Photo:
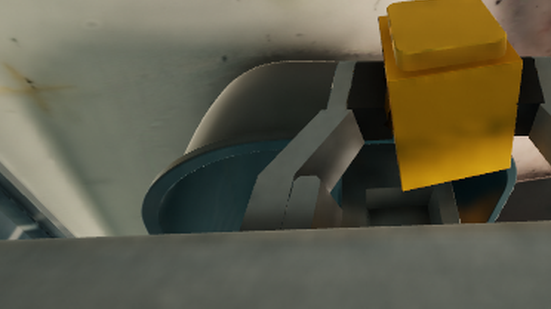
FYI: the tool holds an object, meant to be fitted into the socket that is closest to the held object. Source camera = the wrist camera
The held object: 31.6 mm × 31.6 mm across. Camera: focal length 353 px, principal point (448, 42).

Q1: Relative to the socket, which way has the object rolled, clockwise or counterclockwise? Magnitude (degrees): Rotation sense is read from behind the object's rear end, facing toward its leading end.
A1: 1.3° counterclockwise
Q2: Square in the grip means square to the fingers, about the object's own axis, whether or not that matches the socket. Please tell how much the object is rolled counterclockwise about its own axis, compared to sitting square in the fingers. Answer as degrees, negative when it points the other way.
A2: 12.0
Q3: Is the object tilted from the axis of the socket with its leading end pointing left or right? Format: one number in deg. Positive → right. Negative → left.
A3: 14.5
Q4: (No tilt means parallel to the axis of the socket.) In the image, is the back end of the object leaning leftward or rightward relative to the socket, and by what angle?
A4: Leftward, 14.5°
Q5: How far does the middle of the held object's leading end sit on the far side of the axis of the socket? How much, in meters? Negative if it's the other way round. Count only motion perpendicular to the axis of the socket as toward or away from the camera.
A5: -0.0054
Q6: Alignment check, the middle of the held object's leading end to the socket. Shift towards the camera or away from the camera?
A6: Away
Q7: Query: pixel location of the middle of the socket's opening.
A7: (405, 221)
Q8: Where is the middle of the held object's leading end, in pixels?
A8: (445, 138)
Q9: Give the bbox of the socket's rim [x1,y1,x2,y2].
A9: [366, 185, 448, 267]
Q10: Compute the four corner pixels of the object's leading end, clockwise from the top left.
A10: (390, 113), (477, 98), (510, 168), (402, 191)
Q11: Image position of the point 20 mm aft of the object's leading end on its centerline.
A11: (444, 89)
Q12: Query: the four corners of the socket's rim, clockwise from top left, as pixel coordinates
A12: (366, 188), (435, 185), (448, 257), (367, 267)
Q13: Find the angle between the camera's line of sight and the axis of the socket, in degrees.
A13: 28.7
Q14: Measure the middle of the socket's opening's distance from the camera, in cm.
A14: 17.3 cm
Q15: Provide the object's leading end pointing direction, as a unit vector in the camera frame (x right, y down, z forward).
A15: [0.01, 0.85, 0.53]
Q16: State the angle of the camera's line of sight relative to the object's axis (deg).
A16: 42.7
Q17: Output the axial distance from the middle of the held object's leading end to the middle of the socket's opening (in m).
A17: 0.0643
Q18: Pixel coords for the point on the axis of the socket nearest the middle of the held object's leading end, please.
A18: (437, 122)
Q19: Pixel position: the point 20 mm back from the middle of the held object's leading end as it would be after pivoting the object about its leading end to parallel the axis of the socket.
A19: (461, 93)
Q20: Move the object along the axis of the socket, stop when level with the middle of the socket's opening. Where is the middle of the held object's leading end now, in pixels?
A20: (410, 236)
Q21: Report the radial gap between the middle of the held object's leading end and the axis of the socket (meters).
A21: 0.0068
